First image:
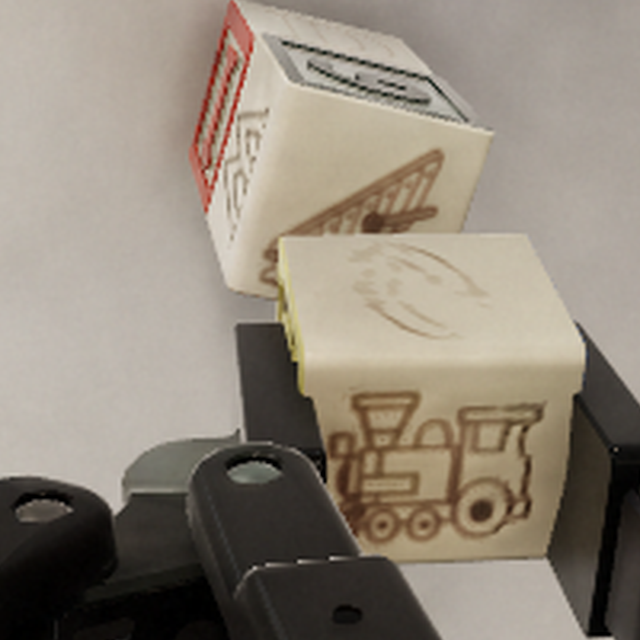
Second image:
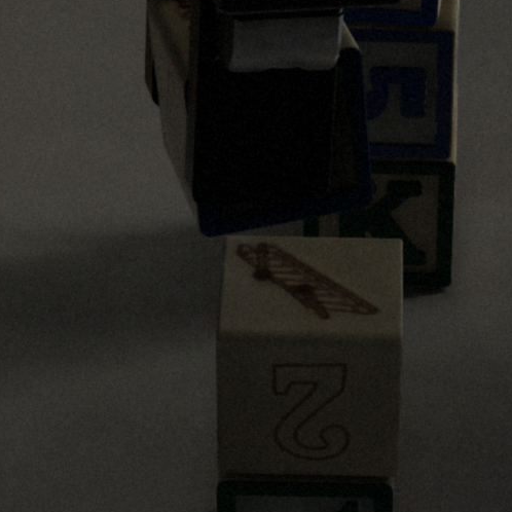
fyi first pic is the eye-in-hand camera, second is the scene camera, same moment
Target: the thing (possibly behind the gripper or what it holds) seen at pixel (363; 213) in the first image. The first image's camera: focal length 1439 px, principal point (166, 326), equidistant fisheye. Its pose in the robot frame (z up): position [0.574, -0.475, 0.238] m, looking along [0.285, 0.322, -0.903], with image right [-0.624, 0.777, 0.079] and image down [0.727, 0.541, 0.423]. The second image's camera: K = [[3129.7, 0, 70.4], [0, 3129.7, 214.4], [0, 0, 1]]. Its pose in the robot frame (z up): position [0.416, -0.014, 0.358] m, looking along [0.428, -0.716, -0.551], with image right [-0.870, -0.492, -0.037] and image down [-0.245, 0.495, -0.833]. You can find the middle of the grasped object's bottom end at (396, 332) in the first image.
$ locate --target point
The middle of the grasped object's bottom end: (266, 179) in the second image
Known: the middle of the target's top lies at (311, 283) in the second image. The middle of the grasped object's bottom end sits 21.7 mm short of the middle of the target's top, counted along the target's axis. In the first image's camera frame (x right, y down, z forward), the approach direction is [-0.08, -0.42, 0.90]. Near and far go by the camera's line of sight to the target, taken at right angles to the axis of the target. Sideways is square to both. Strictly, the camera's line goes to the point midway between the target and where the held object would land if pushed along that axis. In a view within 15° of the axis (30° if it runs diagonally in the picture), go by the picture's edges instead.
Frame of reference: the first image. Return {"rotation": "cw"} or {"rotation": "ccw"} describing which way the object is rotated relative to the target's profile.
{"rotation": "ccw"}

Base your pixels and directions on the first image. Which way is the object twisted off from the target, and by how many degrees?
Counterclockwise, 15.2°

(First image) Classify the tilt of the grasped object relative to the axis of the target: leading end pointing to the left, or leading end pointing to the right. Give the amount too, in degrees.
5.2° right

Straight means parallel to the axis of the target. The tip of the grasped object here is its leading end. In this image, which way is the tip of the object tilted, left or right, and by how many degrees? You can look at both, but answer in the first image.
Right, 5.2 degrees

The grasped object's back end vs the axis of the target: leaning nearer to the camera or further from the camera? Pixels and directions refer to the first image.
Further

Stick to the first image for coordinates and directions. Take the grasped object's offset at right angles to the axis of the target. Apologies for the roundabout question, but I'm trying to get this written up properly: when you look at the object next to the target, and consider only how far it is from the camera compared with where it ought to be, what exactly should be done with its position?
Move it closer to the camera

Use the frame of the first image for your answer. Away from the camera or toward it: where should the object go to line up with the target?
Toward it

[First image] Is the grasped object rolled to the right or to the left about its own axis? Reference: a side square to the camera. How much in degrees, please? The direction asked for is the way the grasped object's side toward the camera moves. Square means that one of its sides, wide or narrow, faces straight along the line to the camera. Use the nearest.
19.0° right
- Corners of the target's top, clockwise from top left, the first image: (289, 80), (499, 133), (429, 335), (226, 293)
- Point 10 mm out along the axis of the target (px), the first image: (378, 240)
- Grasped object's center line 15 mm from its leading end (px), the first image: (416, 397)
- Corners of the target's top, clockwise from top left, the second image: (223, 231), (404, 234), (404, 338), (214, 333)
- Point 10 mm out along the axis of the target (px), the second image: (311, 233)
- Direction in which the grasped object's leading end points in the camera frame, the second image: [0.12, 0.86, 0.50]
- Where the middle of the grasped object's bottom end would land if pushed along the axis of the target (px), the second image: (267, 289)
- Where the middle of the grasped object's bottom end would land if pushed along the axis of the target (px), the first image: (360, 265)

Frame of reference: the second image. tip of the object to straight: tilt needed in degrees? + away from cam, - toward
+2.7°

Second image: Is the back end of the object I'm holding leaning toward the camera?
No.

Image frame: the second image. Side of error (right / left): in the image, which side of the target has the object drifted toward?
Left

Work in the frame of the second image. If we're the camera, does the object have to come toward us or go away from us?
away from us

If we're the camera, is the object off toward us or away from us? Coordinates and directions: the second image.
toward us
